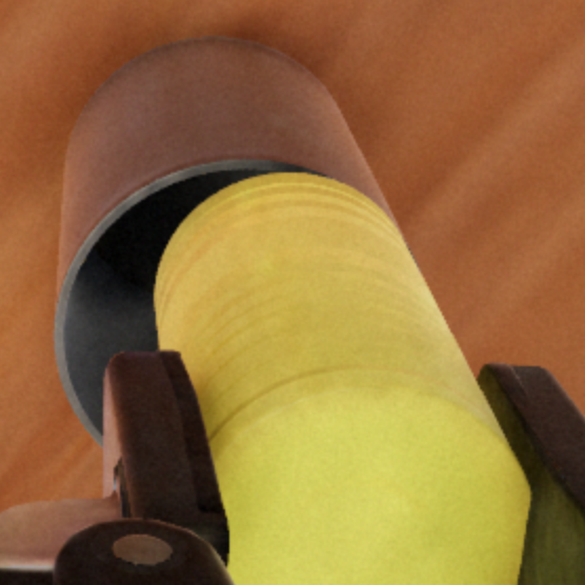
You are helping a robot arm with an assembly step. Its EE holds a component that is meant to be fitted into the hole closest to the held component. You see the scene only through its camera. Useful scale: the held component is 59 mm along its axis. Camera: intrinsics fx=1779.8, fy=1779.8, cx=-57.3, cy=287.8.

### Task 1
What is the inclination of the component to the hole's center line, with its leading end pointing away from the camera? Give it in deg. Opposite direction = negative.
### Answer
1
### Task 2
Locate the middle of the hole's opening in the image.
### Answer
(240, 337)
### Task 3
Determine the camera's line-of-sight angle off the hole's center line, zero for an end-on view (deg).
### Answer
24°
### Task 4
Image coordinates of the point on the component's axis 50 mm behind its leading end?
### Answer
(344, 494)
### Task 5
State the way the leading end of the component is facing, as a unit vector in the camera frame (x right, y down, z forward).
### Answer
[0.07, -0.36, 0.93]
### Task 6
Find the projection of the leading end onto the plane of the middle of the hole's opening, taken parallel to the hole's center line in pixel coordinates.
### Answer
(281, 288)
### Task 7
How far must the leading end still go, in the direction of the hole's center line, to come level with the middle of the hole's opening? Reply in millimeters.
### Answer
2 mm
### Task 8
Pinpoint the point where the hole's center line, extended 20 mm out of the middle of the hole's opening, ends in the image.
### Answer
(254, 410)
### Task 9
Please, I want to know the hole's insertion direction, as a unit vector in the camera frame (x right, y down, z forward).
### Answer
[0.08, -0.37, 0.93]
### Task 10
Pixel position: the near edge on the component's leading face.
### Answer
(255, 175)
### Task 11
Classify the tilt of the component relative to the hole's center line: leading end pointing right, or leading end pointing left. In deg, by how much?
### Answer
left, 1°
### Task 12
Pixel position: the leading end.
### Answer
(283, 294)
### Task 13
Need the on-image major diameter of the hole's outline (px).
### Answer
356 px
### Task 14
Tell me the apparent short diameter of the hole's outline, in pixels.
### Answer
322 px
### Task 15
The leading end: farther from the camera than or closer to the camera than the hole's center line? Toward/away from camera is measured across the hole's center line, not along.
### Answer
closer
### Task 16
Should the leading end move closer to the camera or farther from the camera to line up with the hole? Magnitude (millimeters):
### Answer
farther, 5 mm
